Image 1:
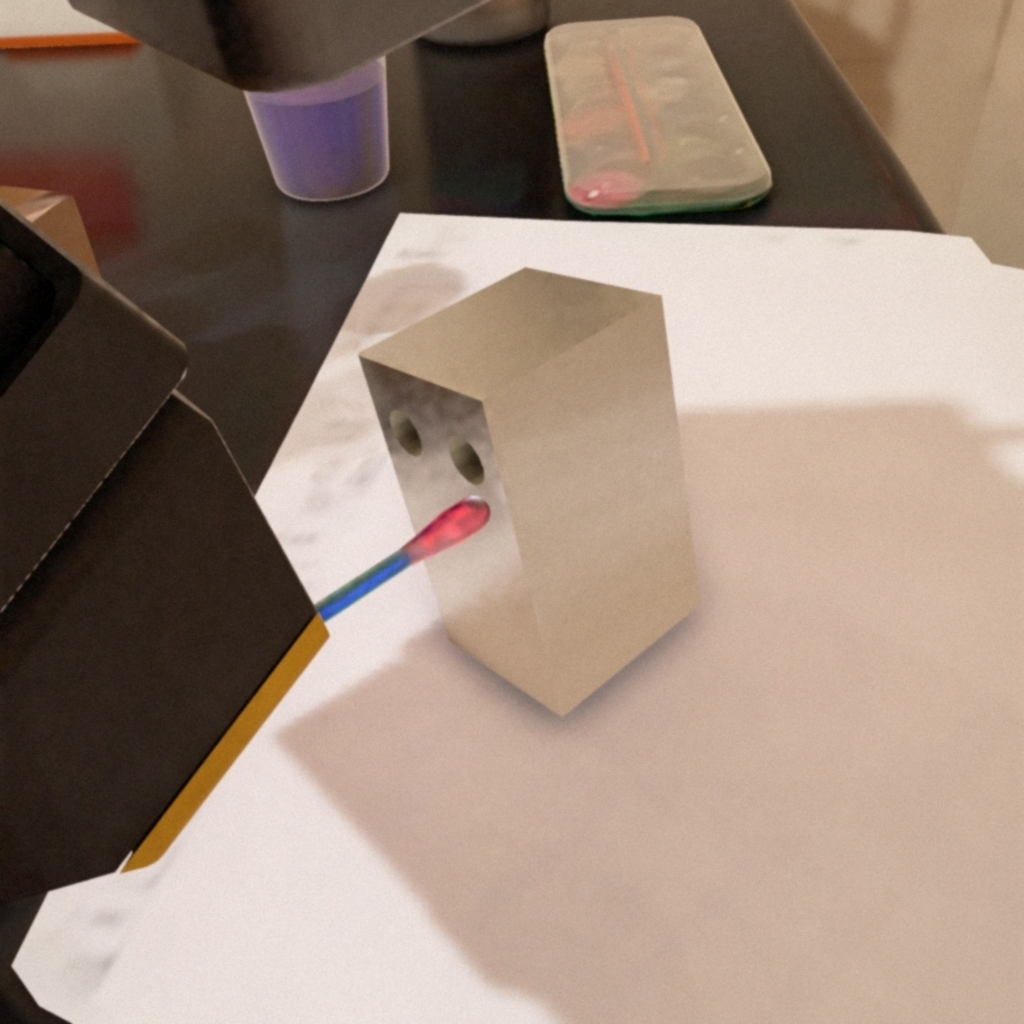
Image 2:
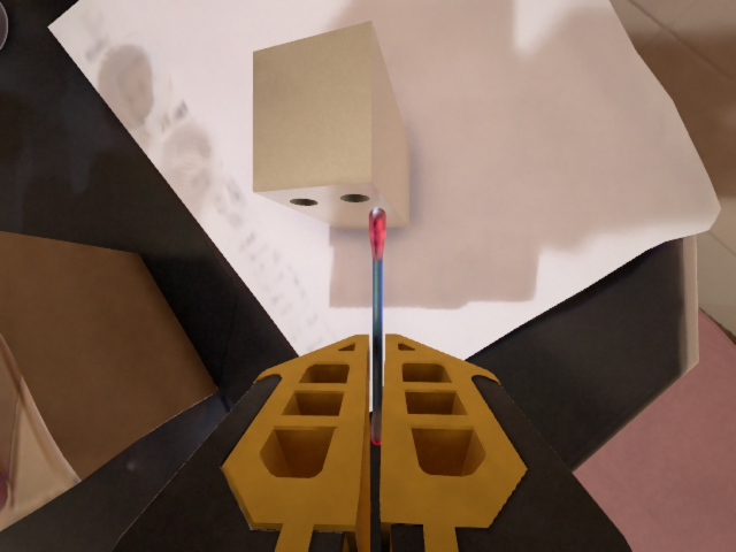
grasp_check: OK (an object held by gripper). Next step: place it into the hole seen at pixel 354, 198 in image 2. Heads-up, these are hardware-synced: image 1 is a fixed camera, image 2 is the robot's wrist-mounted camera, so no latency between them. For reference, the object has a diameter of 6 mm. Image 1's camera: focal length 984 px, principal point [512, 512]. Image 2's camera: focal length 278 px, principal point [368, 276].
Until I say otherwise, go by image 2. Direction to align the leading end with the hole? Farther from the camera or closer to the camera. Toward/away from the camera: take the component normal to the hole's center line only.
closer
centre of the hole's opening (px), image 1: [466, 460]
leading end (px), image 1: [486, 504]
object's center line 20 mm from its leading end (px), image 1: [394, 564]
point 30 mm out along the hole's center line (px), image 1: [323, 548]
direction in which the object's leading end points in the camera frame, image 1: [0.74, -0.49, 0.47]
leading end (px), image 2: [377, 207]
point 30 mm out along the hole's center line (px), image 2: [354, 290]
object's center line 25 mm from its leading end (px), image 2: [377, 281]
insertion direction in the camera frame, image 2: [0.01, -1.00, -0.01]
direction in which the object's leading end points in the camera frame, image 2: [0.00, -1.00, 0.00]
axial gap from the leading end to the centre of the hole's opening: 0.0021 m
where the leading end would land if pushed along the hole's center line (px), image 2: [377, 201]
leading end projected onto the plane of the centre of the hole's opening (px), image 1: [495, 498]
